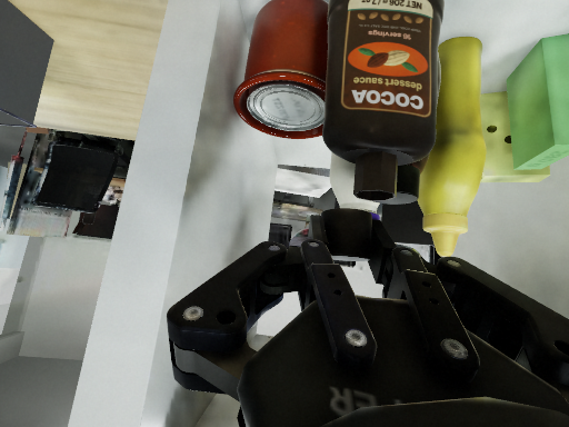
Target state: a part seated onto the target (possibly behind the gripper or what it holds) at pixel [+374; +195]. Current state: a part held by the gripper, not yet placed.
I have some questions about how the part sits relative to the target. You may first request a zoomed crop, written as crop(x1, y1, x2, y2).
crop(270, 130, 440, 300)
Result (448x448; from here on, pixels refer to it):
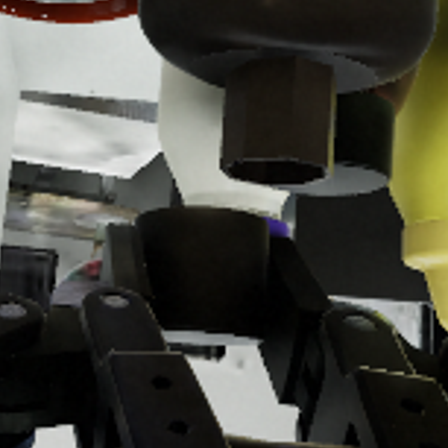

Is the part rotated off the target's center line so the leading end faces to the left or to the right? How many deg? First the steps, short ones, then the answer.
Leading end at (199, 222)
20 mm back along its center line: (196, 309)
If it were straight, that would be at (193, 309)
The difference has a component of 3.3 px to the right
At about 4.58 px/mm, that's 3.3 / 4.58 = 0.7 mm
Its tail end leans asin(0.7 / 20) = 2° that way, so its leading end points to the left
=> left, 2°

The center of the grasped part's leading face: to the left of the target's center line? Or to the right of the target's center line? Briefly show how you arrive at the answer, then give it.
Leading end at (199, 222), target at (274, 173)
Gap along the axis ≈ 13.1 mm
Pushed straight on, it lands at (204, 167)
Its miss has a component of 71.0 px to the left
Scale that way ≈ 4.48 px/mm
Offset = 71.0 / 4.48 = 15.8 mm
=> left

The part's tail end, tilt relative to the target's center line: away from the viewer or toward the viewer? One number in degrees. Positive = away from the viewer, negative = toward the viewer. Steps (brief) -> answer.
If it were straight, the part would be seen about 79° from end-on
It's seen about 76° from end-on
Its tail end leans 79 - 76 = 3° toward the viewer, so its leading end points away from the viewer
=> -3

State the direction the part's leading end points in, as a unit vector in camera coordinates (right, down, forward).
[0.09, -0.97, 0.24]

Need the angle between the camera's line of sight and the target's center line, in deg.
75°
